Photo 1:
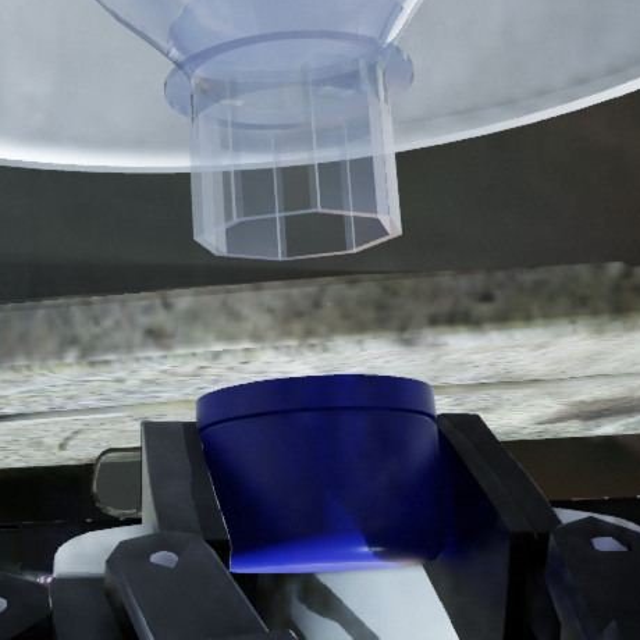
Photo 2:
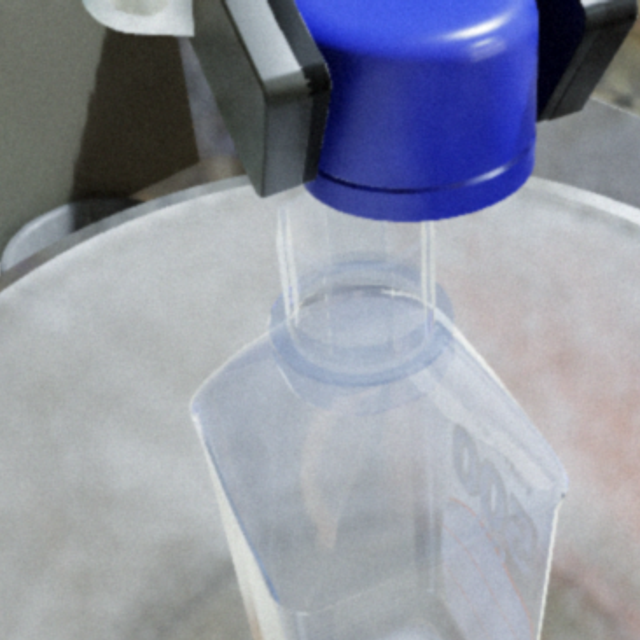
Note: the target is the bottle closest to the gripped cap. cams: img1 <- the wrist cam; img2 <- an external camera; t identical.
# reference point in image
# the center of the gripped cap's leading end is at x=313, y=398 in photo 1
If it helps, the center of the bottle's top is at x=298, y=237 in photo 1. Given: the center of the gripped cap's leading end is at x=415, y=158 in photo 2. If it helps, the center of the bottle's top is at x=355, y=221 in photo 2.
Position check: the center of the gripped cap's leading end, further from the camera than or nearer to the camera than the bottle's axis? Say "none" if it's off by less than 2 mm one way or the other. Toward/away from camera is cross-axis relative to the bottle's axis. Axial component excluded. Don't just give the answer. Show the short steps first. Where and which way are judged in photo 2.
Photo 2: leading end at x=415, y=158, bottle at x=355, y=221
Photo 1: leading end at x=313, y=398, bottle at x=298, y=237
Let g be the gap along the axis, d the offset away from photo 2's camera, and s the offset to the right in photo 2
s ≈ 9.2 mm
In photo 2 it looks 7.8 mm out along the axis: 0.82 g + 0.57 d - 0.02 s = 7.8
In photo 1 it looks 21.6 mm out along the axis: 0.97 g - 0.2 d + 0.14 s = 21.6
Solving: g = 18.4 mm, d = -12.4 mm
Answer: Nearer

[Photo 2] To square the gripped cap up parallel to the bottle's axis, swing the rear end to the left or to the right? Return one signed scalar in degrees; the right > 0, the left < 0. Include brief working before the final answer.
Leading end at x=415, y=158
20 mm back along its center line: x=408, y=8
If it were straight, that would be at x=413, y=12
The difference has a component of 4.2 px to the left
At about 8.37 px/mm, that's 4.2 / 8.37 = 0.5 mm
Its rear end leans asin(0.5 / 20) = 1° that way, so its leading end points to the right
Answer: 1

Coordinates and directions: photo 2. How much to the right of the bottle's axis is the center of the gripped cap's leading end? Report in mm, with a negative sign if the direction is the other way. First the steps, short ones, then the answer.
Leading end at x=415, y=158, bottle at x=355, y=221
Gap along the axis ≈ 18.4 mm
Pushed straight on, it lands at x=417, y=267
Its miss has a component of 60.1 px to the right
Scale that way ≈ 6.57 px/mm
Offset = 60.1 / 6.57 = 9.1 mm
Answer: 9.1

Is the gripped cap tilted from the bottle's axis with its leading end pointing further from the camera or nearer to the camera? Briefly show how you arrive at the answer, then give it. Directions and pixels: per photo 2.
If it were straight, the gripped cap would be seen about 59° from end-on
It's seen about 62° from end-on
Its rear end leans 62 - 59 = 3° further from the camera, so its leading end points nearer to the camera
Answer: Nearer

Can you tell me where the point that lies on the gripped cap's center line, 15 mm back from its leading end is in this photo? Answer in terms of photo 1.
x=321, y=512

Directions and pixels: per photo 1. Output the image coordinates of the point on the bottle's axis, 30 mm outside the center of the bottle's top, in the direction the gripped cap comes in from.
x=314, y=480

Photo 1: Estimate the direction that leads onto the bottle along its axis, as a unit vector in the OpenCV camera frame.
[-0.03, -0.97, 0.25]

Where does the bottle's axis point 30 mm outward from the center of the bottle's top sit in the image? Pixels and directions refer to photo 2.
x=342, y=38

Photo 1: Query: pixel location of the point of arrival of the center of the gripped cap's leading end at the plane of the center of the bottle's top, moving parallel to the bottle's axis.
x=304, y=264
